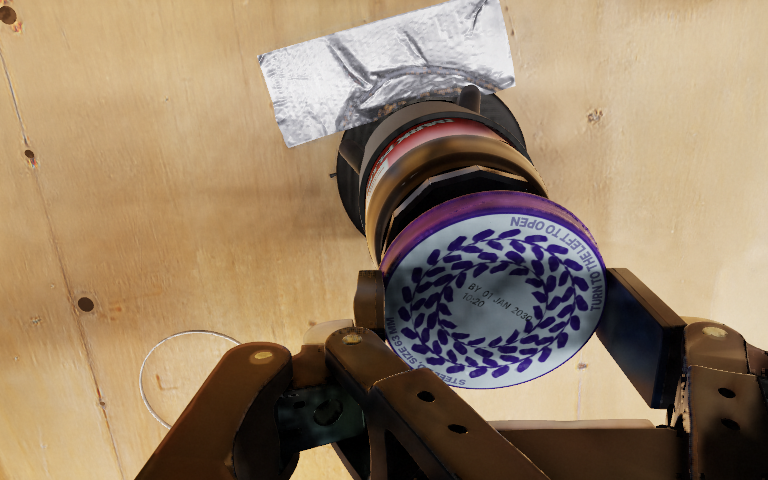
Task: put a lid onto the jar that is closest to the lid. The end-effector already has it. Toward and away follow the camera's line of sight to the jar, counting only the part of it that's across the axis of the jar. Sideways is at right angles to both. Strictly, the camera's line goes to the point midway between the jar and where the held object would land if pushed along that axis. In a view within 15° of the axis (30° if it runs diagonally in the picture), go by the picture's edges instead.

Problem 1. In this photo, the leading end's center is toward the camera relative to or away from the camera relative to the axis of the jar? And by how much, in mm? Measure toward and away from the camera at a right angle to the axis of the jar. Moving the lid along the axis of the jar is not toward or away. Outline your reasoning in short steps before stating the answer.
Leading end at (487, 289), jar at (475, 262)
Gap along the axis ≈ 16.4 mm
Pushed straight on, it lands at (477, 269)
Its miss has a component of 6.9 px away from the camera
Scale that way ≈ 2.84 px/mm
Offset = 6.9 / 2.84 = 2.4 mm
Answer: away, 2.4 mm

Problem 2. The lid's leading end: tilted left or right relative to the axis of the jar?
right

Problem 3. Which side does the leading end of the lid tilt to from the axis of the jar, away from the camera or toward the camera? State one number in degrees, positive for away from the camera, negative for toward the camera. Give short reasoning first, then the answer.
If it were straight, the lid would be seen about 27° from end-on
It's seen about 39° from end-on
Its back end leans 39 - 27 = 12° away from the camera, so its leading end points toward the camera
Answer: -12
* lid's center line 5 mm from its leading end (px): (490, 300)
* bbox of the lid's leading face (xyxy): [375, 189, 601, 371]
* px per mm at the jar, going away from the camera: 2.9
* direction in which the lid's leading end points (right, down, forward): [-0.02, -0.53, 0.85]
